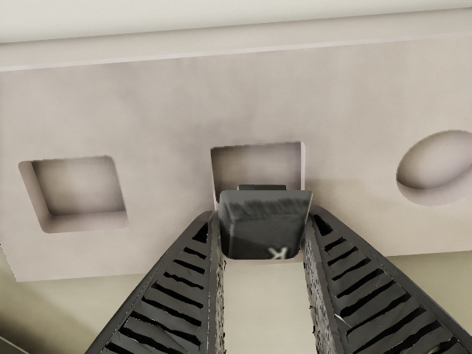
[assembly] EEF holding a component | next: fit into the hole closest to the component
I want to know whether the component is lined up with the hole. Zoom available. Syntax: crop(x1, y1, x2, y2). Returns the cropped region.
crop(150, 100, 350, 300)
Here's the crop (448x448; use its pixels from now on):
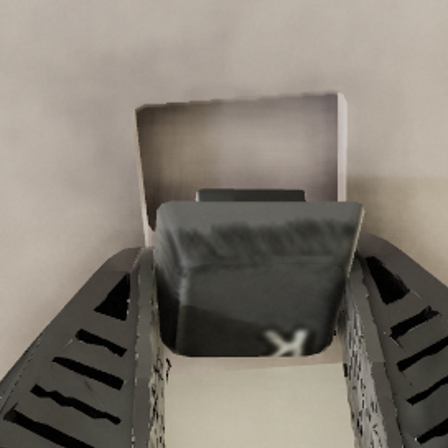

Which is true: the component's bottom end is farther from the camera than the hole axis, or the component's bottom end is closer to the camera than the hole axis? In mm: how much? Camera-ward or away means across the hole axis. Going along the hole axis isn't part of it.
2.0 mm farther

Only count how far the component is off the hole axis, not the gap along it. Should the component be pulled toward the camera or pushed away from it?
pulled

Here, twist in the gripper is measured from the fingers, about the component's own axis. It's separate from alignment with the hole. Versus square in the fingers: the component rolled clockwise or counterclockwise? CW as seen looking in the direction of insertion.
Clockwise

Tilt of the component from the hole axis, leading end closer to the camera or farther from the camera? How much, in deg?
9 degrees closer

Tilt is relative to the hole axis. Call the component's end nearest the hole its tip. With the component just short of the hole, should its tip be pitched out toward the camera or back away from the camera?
Back away from the camera

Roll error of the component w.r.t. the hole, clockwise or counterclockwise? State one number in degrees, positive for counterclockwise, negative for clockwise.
-8

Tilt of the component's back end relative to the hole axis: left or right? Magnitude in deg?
1 degree right

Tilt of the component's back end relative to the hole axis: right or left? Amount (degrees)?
1 degree right

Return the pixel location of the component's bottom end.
(245, 226)

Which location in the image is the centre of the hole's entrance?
(242, 185)

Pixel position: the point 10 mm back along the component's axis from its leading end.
(257, 310)

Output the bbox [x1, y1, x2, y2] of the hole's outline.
[129, 90, 347, 272]

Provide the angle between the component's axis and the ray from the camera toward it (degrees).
48

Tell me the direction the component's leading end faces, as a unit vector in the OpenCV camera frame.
[-0.07, -0.70, 0.71]

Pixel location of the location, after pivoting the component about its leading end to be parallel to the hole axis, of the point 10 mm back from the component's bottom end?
(253, 298)

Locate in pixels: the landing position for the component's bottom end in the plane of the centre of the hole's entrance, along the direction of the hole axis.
(243, 202)

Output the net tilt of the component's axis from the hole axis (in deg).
9
